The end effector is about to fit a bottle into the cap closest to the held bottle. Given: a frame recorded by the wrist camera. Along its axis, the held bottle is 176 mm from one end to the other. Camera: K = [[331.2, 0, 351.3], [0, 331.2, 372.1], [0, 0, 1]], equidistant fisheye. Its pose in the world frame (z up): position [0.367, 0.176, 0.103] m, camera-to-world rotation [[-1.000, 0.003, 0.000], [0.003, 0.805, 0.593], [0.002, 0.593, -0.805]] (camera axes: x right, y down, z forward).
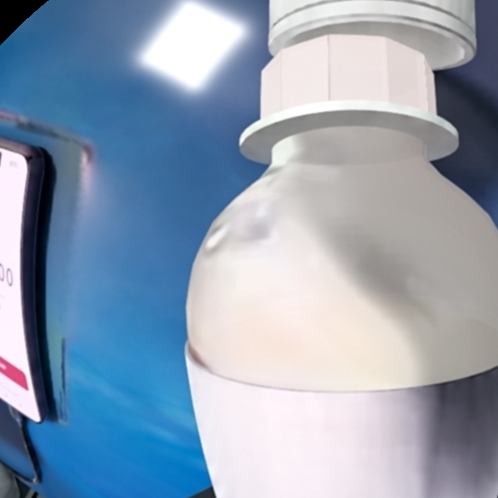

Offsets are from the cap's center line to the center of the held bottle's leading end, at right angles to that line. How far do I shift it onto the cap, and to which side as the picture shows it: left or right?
4.9 mm to the right
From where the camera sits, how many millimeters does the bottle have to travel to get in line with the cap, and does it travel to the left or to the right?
4.9 mm, to the right
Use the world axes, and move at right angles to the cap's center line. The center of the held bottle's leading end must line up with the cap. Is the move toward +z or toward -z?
+z
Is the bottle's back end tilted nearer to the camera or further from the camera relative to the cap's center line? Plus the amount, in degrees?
15° nearer
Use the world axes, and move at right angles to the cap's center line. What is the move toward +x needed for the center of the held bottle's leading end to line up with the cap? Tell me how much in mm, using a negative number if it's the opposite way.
-4.8
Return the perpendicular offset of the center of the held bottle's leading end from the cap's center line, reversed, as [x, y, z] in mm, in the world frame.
[-4.8, 0.0, 1.7]
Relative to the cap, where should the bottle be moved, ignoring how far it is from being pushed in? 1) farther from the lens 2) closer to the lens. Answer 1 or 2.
2
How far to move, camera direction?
1.6 mm toward the camera.
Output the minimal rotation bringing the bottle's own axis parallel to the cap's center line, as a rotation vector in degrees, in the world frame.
[-15, 0, -1]
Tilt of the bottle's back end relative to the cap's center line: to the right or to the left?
right
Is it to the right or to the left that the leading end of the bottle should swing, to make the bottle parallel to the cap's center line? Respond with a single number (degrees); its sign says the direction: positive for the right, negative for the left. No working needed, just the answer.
+2
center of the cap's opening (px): (372, 51)
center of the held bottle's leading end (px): (347, 76)
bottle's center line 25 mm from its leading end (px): (350, 189)
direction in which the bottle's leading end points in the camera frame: [-0.02, -0.92, -0.39]
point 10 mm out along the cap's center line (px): (372, 95)
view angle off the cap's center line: 72°
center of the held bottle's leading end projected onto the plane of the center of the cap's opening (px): (347, 53)
